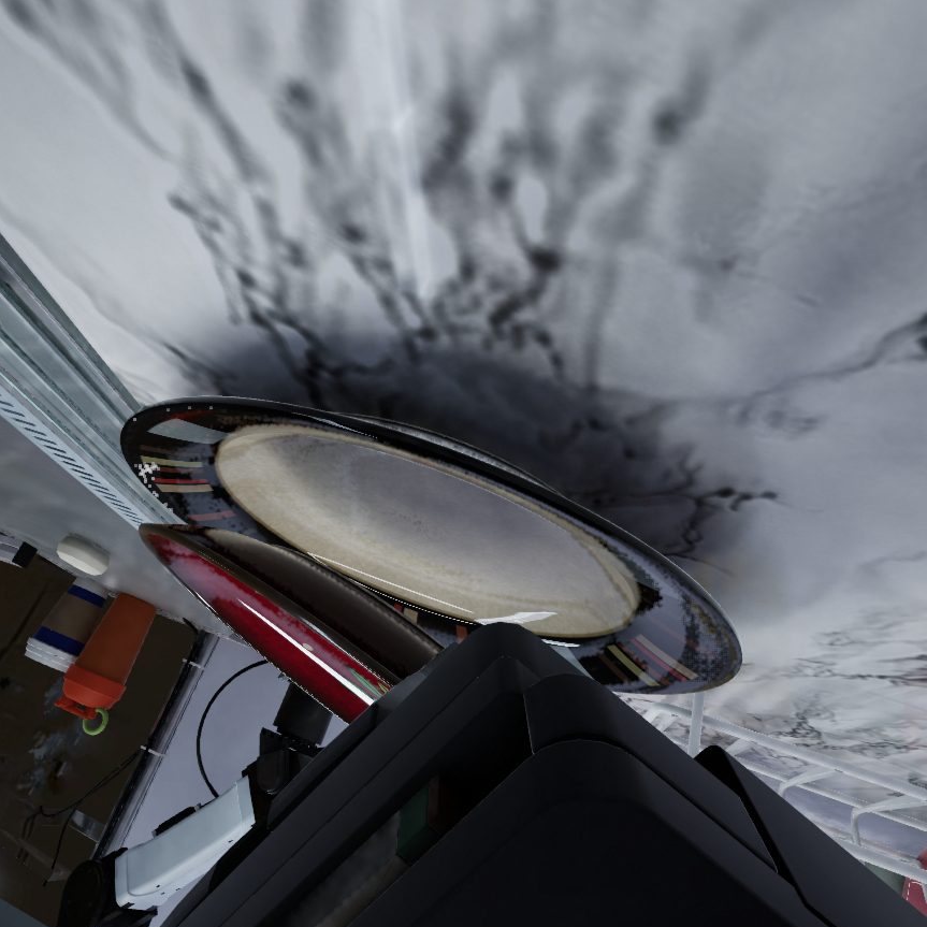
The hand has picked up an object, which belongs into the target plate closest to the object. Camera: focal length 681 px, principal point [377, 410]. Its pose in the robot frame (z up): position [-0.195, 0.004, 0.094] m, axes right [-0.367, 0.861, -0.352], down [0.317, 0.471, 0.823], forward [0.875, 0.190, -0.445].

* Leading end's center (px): [386, 645]
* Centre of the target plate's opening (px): [401, 576]
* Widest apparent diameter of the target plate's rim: 624 px
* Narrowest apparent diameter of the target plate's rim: 171 px
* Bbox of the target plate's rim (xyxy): [133, 415, 721, 690]
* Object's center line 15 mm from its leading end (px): [359, 687]
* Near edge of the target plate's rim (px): [438, 464]
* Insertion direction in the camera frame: [0.35, -0.82, 0.45]
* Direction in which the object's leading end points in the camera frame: [0.57, -0.71, 0.42]
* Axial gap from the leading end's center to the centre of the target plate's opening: 29.6 mm
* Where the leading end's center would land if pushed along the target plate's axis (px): [417, 558]
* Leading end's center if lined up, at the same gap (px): [373, 654]

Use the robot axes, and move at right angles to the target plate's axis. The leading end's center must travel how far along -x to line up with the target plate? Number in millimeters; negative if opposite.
-29.4

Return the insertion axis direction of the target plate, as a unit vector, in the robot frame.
[0.00, 0.00, -1.00]

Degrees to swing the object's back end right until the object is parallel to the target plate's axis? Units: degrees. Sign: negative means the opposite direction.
+14

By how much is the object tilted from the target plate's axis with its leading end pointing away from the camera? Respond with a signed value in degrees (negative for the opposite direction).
+1

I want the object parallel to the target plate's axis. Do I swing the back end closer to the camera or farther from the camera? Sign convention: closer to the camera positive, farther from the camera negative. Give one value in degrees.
-1

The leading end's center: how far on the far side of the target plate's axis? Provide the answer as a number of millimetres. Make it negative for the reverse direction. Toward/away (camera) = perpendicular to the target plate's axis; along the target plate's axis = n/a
-30.1

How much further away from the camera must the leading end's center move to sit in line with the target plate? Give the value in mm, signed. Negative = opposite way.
+30.1

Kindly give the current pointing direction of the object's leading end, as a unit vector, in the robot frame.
[-0.06, 0.23, -0.97]

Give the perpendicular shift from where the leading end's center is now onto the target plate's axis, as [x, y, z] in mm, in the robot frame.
[29.4, 7.3, 0.0]
